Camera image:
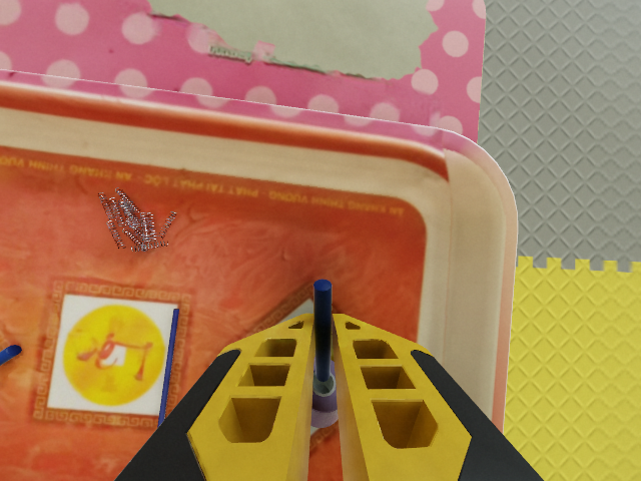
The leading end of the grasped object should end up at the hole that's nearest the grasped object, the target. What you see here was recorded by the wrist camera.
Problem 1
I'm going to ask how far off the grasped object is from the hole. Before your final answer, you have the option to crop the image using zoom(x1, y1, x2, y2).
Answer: zoom(270, 310, 380, 420)
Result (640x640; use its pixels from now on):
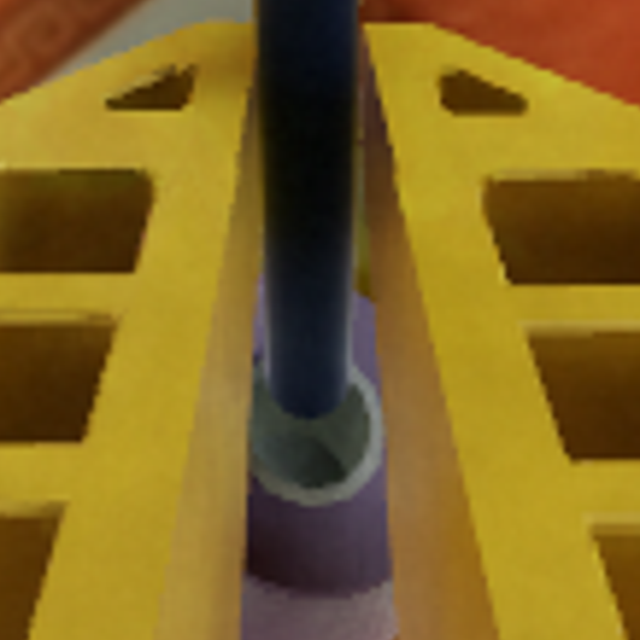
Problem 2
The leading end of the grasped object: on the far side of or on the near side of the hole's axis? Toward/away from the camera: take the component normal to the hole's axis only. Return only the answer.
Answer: far side
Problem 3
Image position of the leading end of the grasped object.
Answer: (308, 378)
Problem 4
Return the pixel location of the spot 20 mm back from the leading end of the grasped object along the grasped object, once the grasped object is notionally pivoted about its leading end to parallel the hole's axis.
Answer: (343, 222)
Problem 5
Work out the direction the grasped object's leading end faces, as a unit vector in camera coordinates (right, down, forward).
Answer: [0.01, 0.88, 0.48]
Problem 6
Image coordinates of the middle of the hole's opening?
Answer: (309, 421)
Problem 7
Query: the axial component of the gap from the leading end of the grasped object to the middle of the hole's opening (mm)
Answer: 2 mm
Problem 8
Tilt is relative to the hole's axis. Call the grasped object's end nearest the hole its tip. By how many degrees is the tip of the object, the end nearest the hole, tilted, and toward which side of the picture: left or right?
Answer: 7° to the right
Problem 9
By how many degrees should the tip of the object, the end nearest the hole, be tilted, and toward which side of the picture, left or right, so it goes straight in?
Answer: 7° to the left
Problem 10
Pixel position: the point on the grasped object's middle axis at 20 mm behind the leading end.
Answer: (307, 220)
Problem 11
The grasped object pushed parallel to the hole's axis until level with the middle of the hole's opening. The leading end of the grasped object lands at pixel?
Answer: (306, 389)
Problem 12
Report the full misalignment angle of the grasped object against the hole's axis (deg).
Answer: 8°
